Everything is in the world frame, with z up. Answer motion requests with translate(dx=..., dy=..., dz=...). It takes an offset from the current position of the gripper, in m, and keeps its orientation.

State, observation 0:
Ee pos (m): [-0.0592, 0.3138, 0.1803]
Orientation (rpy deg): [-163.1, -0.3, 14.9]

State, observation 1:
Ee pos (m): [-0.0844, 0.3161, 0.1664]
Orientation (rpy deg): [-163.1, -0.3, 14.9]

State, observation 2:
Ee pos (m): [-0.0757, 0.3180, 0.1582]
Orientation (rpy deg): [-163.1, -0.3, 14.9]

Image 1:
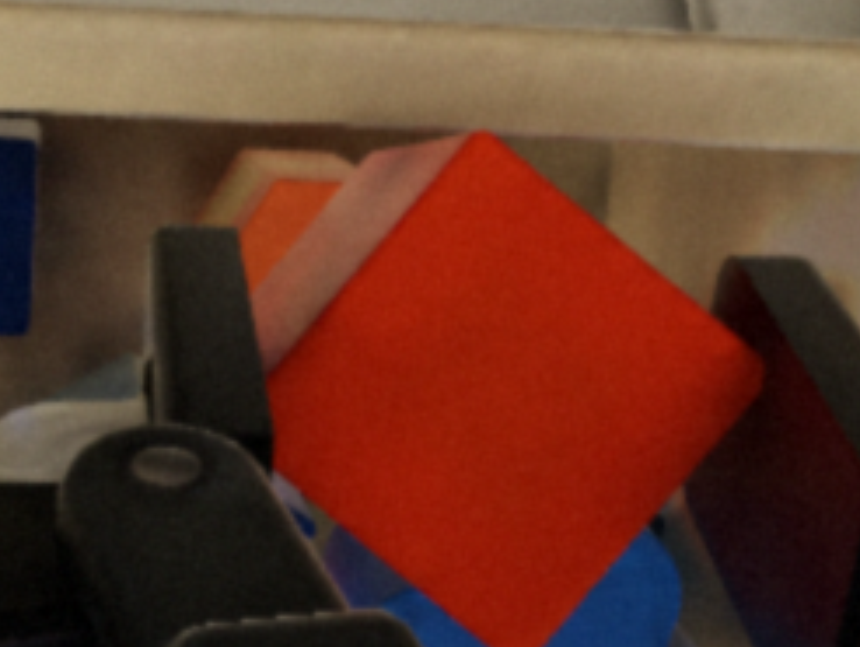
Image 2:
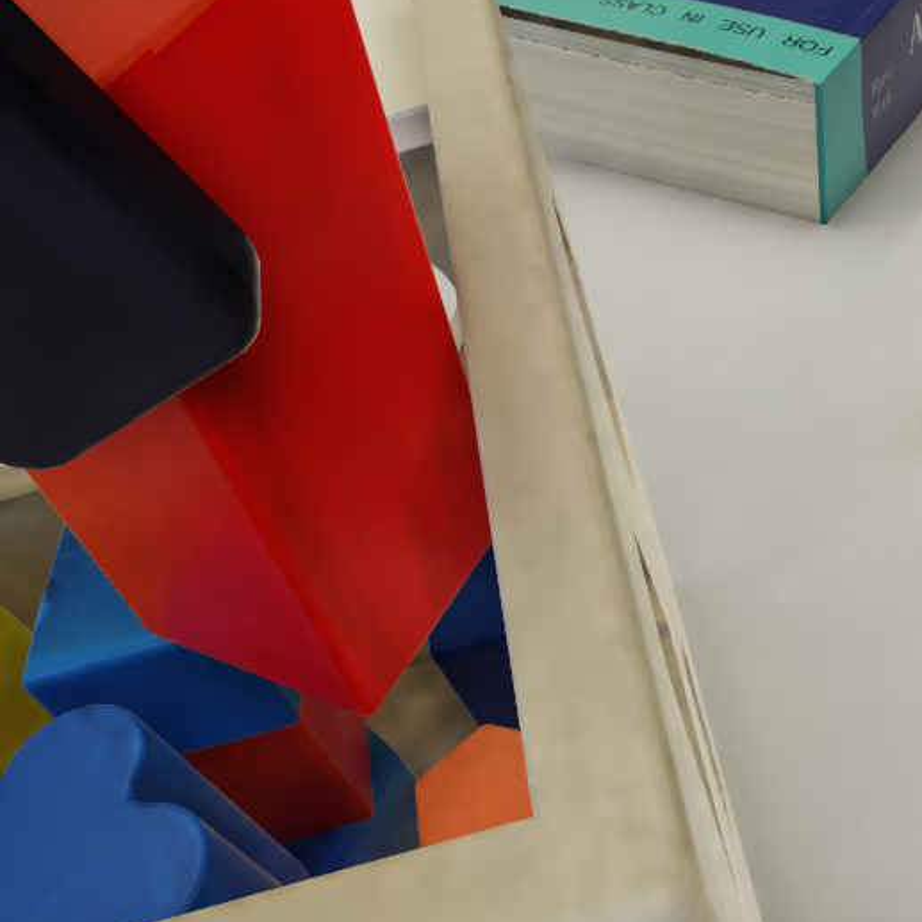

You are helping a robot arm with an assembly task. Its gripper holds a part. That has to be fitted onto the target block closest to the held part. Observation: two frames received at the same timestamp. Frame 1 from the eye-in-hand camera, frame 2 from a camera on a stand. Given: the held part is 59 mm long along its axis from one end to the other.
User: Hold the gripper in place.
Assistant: translate(dx=0.0000, dy=0.0000, dz=0.0000)
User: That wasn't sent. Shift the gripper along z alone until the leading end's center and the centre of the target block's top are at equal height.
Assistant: translate(dx=0.0000, dy=0.0000, dz=-0.0543)
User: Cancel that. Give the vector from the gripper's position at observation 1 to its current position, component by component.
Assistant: [0.0087, 0.0019, -0.0082]
